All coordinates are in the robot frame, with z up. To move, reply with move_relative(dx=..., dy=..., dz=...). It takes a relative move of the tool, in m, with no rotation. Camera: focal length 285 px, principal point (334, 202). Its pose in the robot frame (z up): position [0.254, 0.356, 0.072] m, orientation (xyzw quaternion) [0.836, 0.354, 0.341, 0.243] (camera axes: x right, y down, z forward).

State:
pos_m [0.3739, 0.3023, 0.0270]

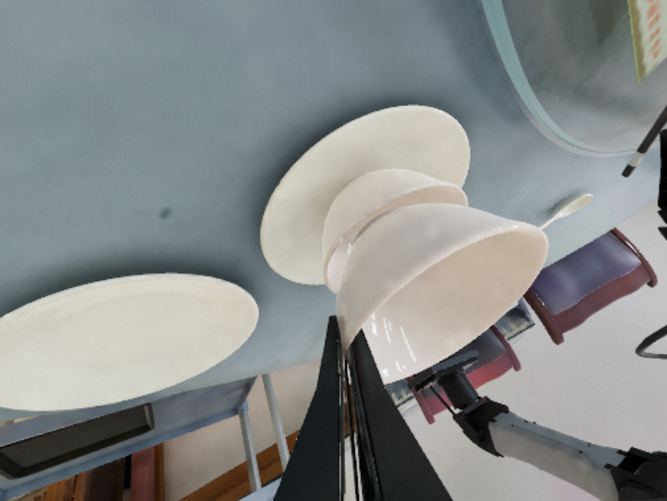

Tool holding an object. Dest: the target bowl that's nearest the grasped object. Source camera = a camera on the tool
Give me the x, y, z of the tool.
[0.3739, 0.3023, 0.0270]
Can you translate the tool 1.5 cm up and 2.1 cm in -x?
move_relative(dx=-0.0210, dy=0.0000, dz=0.0150)
